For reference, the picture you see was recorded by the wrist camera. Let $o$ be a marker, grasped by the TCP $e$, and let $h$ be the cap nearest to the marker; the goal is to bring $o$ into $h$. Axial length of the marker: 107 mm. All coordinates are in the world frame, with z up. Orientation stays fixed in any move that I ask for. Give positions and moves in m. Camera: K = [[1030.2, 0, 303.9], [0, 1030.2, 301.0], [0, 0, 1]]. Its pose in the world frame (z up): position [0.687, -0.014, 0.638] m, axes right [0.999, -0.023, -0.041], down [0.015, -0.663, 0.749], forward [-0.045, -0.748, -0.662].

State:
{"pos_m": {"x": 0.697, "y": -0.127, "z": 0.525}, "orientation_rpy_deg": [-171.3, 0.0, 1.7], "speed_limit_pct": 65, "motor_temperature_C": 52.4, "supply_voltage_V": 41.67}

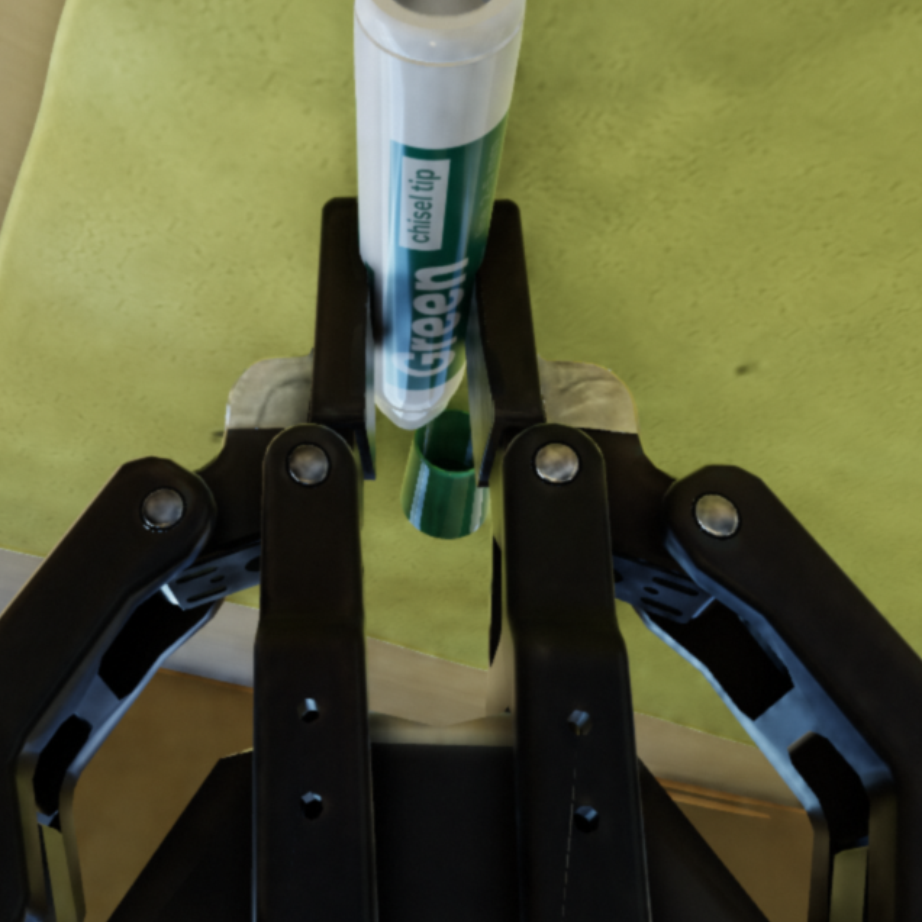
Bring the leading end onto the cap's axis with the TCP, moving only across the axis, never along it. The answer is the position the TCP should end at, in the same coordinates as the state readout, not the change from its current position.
{"x": 0.706, "y": -0.127, "z": 0.523}
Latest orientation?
[-171.3, 0.0, 1.7]
